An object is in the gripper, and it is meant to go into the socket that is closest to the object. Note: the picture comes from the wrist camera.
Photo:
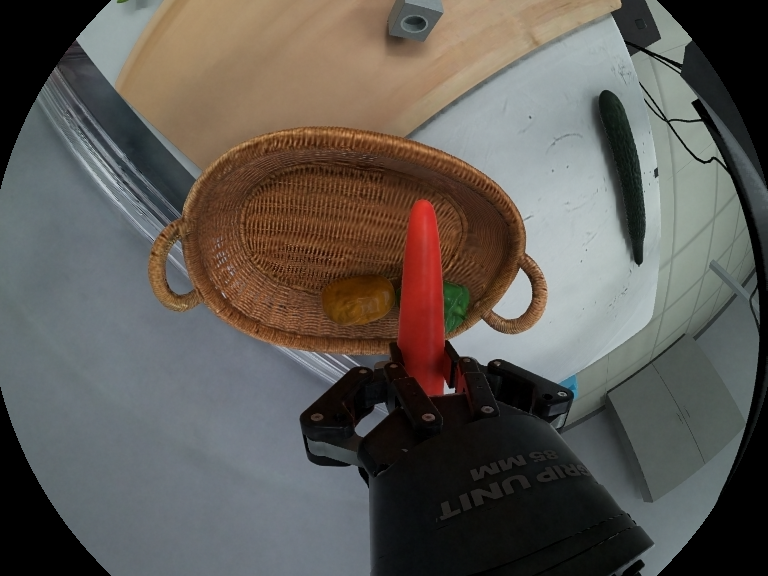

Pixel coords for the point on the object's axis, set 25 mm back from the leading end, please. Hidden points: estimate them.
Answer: [423, 237]
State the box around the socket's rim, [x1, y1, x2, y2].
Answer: [402, 16, 426, 31]
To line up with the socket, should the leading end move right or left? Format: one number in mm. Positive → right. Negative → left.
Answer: 4.6
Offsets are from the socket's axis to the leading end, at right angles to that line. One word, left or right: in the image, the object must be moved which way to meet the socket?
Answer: right
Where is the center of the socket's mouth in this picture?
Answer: [414, 24]
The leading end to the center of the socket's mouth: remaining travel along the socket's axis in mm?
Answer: 160.3 mm
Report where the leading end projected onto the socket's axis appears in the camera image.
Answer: [429, 197]
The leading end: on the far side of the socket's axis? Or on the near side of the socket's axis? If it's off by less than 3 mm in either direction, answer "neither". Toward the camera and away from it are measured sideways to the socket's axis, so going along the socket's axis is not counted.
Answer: far side
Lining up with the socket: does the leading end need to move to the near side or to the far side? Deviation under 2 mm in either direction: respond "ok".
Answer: near side
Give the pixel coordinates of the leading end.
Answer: [422, 199]
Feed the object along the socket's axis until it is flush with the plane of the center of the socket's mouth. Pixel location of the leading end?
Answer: [409, 28]
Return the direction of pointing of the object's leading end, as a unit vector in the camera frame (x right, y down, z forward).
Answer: [-0.04, -0.97, -0.25]
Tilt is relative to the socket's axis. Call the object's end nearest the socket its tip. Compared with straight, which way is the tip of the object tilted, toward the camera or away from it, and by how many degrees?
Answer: Toward the camera, 9.4°
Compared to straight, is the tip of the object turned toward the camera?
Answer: Yes
